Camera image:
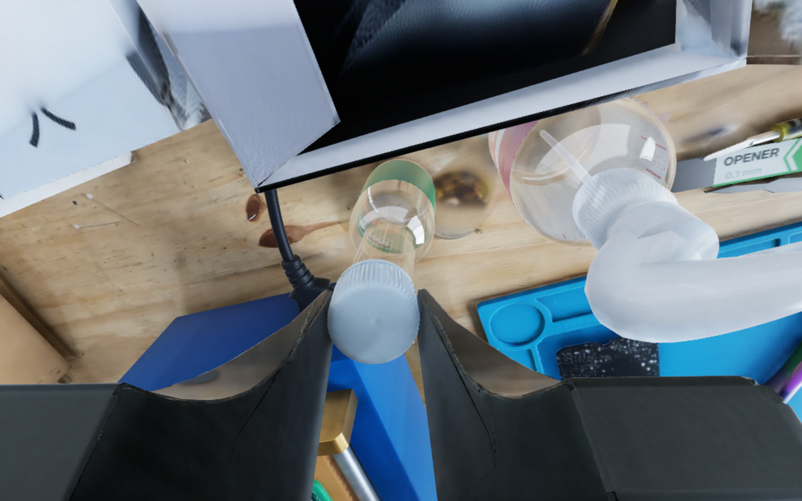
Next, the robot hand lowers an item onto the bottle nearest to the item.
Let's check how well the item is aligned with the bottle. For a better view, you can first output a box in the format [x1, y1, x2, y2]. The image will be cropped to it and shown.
[280, 210, 440, 370]
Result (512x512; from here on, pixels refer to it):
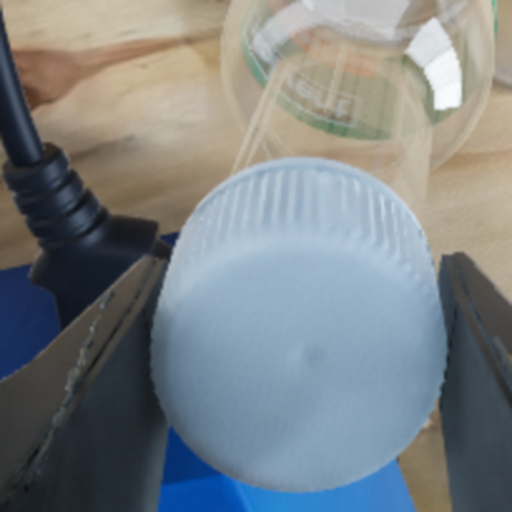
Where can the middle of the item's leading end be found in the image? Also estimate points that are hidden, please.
[302, 280]
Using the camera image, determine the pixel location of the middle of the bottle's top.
[324, 194]
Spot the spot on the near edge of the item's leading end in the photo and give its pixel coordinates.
[327, 158]
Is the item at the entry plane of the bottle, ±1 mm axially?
No
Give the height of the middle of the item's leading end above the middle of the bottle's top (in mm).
18.6
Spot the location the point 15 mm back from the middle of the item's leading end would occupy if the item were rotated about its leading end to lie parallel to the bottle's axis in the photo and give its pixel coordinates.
[285, 360]
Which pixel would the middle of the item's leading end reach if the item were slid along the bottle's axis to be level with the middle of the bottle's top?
[321, 199]
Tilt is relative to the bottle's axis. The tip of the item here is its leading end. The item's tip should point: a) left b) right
b
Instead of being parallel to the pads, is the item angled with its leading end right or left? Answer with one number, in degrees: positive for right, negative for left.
-1
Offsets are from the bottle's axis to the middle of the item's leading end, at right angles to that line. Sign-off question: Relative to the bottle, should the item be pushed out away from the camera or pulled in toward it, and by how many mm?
In toward the camera, 0.9 mm
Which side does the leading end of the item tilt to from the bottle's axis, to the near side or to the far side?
Far side
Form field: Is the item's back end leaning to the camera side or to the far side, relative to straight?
The back end leans 15° to the camera side.
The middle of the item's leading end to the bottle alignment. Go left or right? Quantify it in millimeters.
0.3 mm right
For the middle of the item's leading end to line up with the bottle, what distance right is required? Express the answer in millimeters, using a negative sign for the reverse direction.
0.3
